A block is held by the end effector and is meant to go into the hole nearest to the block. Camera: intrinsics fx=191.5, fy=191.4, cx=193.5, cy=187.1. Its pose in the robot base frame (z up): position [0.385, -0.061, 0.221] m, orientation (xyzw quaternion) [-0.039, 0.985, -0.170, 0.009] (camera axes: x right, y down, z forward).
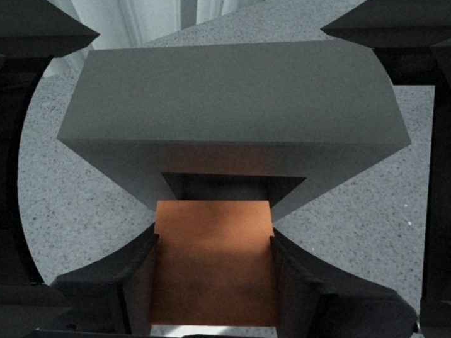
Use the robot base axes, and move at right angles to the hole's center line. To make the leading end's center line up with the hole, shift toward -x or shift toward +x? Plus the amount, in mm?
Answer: -x, 8.0 mm
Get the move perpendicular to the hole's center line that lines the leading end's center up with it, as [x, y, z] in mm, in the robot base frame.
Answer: [-8.0, 0.0, 22.3]
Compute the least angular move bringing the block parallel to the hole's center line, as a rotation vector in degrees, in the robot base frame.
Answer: [-5, 0, -4]
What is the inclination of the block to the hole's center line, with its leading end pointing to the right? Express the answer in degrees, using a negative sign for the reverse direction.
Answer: -4
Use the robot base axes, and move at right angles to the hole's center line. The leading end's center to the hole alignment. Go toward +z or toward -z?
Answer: +z
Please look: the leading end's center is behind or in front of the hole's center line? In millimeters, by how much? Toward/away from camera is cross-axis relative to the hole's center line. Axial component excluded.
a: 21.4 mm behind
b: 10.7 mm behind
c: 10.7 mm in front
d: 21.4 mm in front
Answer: a
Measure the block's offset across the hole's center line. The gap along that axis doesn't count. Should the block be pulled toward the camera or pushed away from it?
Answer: pulled
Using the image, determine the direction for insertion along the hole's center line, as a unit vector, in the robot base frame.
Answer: [0.00, -1.00, 0.00]
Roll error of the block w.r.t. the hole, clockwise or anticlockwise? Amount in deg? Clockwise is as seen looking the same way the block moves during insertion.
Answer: Clockwise, 4°
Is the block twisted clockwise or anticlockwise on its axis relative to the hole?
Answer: Clockwise
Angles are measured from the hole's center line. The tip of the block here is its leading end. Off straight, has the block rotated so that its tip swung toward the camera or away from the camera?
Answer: Away from the camera
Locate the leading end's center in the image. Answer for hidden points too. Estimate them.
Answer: (209, 214)
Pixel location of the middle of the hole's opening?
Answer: (226, 195)
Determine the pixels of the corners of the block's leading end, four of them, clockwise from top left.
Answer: (156, 199), (269, 199), (245, 225), (170, 224)
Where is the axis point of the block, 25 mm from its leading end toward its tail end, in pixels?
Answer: (210, 252)
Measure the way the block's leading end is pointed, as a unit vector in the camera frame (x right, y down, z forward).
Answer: [0.01, -0.91, 0.41]
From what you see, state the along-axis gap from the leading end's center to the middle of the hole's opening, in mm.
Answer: 7.8 mm
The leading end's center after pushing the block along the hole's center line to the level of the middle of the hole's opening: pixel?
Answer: (210, 204)
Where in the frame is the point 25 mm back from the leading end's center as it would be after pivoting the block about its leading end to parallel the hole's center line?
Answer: (207, 252)
